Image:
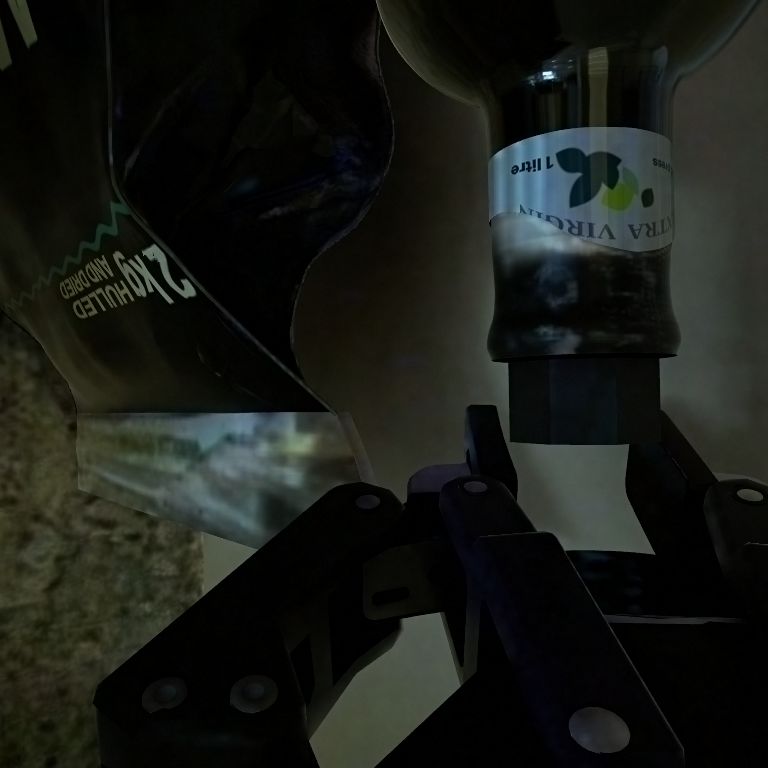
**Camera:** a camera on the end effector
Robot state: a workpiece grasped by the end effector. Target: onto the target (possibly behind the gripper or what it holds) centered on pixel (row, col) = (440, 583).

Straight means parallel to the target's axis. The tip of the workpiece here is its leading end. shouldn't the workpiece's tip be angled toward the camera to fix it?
yes

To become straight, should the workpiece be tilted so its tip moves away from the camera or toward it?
It should be tilted so its tip moves toward the camera.

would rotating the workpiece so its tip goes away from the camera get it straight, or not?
no

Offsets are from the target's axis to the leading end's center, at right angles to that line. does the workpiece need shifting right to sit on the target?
no

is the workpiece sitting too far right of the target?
yes
